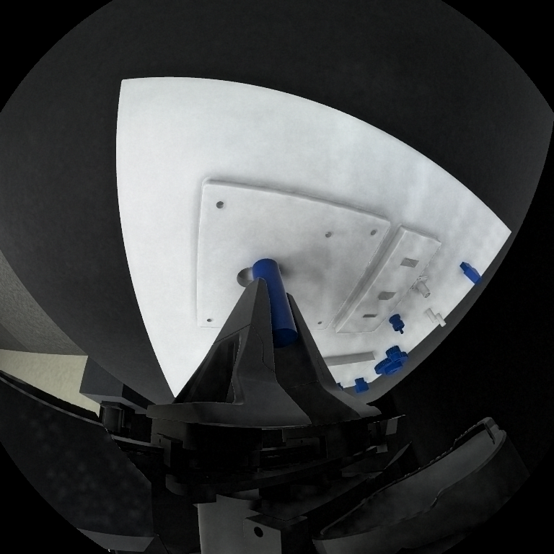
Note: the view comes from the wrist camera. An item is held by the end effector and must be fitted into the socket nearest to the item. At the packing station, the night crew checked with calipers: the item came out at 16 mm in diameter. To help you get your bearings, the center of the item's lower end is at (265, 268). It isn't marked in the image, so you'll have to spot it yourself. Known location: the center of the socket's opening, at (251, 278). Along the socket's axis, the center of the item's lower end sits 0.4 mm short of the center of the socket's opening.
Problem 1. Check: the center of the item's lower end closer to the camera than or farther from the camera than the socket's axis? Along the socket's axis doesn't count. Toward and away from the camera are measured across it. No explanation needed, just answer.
closer

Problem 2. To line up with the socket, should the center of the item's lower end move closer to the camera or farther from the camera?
farther

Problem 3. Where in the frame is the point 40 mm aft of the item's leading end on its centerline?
(276, 323)

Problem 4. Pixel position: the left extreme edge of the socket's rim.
(237, 280)

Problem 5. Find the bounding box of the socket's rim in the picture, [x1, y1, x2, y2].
[237, 267, 264, 288]

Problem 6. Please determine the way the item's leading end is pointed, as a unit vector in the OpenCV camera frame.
[-0.17, -0.66, 0.73]

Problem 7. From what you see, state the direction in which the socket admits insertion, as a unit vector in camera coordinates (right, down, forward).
[-0.16, -0.68, 0.72]

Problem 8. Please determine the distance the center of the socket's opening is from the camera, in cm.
13.6 cm

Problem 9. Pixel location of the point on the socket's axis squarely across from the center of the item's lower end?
(251, 278)

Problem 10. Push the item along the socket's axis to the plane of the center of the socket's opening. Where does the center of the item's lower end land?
(265, 268)

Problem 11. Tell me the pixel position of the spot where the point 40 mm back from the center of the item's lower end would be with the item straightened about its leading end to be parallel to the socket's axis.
(276, 324)
